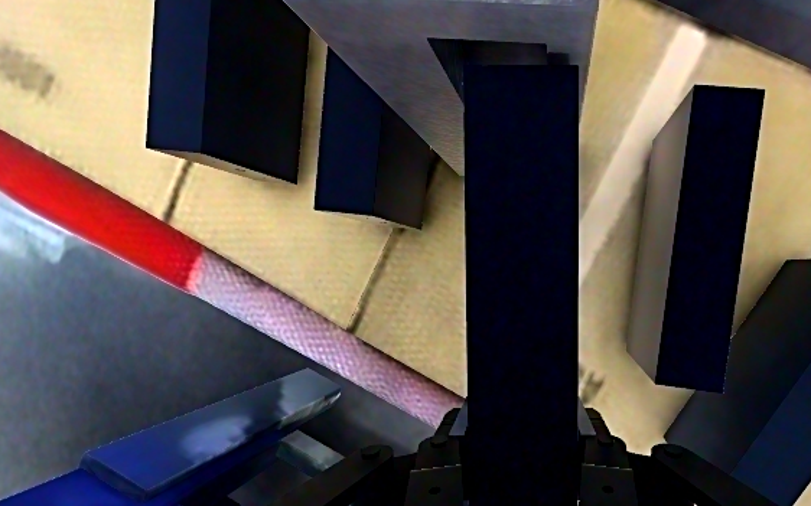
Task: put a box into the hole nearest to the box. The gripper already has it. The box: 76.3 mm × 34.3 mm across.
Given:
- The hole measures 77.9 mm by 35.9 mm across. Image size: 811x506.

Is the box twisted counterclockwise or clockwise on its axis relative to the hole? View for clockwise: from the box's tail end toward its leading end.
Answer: clockwise
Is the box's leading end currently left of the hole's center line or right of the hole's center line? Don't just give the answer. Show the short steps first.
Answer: Leading end at (521, 118), hole at (505, 104)
Gap along the axis ≈ 4.8 mm
Pushed straight in, it lands at (522, 106)
Its miss has a component of 17.4 px right
Scale that way ≈ 2.5 px/mm
Offset = 17.4 / 2.5 = 7.0 mm
Final answer: right
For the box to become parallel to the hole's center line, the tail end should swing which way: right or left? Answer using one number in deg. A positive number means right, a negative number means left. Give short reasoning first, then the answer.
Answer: Leading end at (521, 118)
50 mm back along its center line: (521, 242)
If it were straight, that would be at (507, 241)
The difference has a component of 14.0 px right
At about 2.45 px/mm, that's 14.0 / 2.45 = 5.7 mm
Its tail end leans asin(5.7 / 50) = 7° that way, so its leading end points left
Final answer: -7
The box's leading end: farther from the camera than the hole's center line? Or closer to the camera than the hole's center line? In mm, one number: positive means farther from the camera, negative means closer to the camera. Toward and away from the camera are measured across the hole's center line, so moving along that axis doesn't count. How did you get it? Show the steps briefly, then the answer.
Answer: Leading end at (521, 118), hole at (505, 104)
Gap along the axis ≈ 4.8 mm
Pushed straight in, it lands at (522, 106)
Its miss has a component of 0.9 px closer to the camera
Scale that way ≈ 1.14 px/mm
Offset = 0.9 / 1.14 = 0.8 mm
Final answer: -0.8
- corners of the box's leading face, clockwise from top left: (462, 63), (579, 64), (554, 148), (487, 149)
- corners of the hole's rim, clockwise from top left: (425, 37), (546, 43), (551, 143), (482, 138)
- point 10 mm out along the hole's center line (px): (502, 129)
